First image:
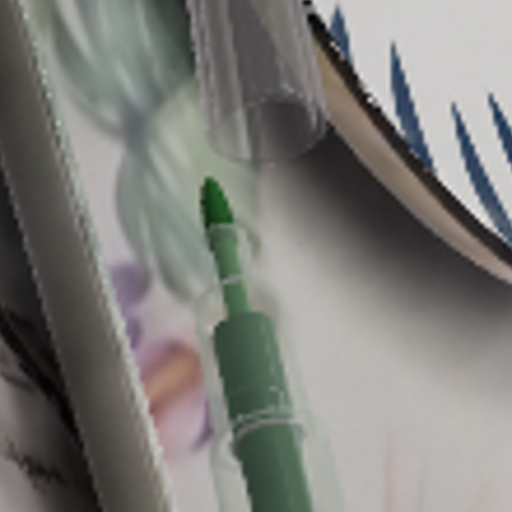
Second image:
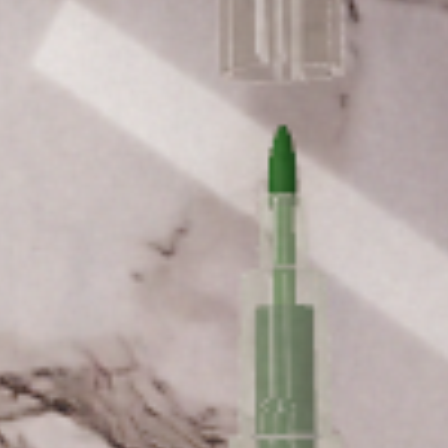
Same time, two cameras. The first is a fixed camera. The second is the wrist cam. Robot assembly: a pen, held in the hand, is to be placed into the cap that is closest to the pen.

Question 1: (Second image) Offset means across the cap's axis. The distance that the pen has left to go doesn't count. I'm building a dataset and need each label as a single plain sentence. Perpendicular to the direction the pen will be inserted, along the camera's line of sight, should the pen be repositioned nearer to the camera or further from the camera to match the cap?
It should be repositioned nearer to the camera.

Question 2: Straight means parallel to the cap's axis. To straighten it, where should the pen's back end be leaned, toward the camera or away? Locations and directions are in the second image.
It should be leaned away from the camera.

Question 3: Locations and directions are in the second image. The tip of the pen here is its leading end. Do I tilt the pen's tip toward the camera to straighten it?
Yes.
